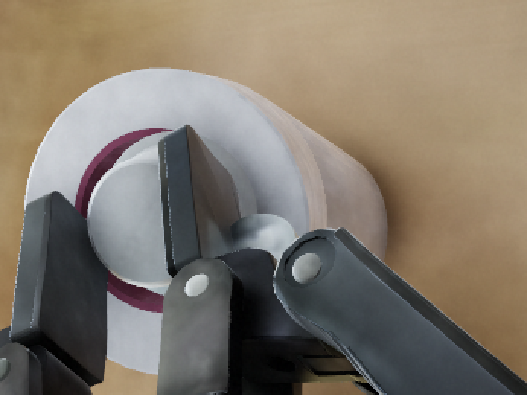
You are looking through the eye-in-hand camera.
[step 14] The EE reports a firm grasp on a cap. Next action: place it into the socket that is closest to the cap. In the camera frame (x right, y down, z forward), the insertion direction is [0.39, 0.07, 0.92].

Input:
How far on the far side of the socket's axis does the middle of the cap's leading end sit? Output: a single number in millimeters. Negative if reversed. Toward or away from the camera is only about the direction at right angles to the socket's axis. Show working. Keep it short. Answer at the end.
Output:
Leading end at (177, 213), socket at (156, 219)
Gap along the axis ≈ 0.8 mm
Pushed straight in, it lands at (178, 213)
Its miss has a component of 23.0 px towards the camera
Scale that way ≈ 3.91 px/mm
Offset = 23.0 / 3.91 = 5.9 mm
Answer: -5.9
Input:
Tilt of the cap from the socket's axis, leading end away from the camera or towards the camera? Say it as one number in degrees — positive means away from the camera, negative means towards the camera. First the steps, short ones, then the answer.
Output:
Leading end at (177, 213)
20 mm back along its center line: (147, 221)
If it were straight, that would be at (146, 222)
The difference has a component of 1.3 px towards the camera
At about 4.32 px/mm, that's 1.3 / 4.32 = 0.3 mm
Its rear end leans asin(0.3 / 20) = 1° that way, so its leading end points away from the camera
Answer: 1
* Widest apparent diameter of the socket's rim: 170 px
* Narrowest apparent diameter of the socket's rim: 154 px
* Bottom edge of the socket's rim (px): (179, 303)
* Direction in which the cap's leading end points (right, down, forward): [0.38, 0.08, 0.92]
